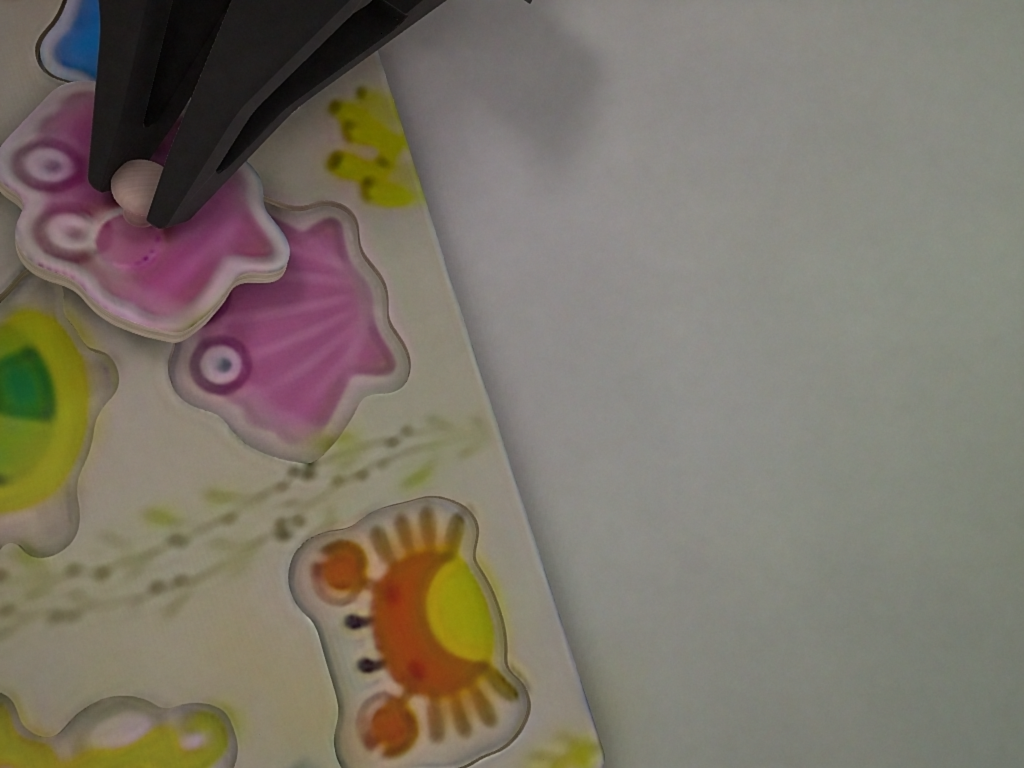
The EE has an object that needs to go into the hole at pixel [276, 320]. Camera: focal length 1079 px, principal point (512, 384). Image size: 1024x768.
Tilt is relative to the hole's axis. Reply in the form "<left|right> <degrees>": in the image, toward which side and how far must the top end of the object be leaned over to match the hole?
left 11
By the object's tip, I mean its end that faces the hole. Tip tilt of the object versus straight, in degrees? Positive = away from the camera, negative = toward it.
-17°
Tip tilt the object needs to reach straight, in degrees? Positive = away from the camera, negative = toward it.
+17°
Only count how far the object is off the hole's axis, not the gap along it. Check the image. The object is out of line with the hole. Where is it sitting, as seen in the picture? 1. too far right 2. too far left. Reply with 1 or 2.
2
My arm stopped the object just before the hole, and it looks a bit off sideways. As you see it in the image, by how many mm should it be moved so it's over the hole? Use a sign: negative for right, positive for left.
-25.3 mm
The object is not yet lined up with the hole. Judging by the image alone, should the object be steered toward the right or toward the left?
Toward the right
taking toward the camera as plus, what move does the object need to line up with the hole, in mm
+21.6 mm
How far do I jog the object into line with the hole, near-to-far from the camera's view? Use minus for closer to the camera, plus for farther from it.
-21.6 mm
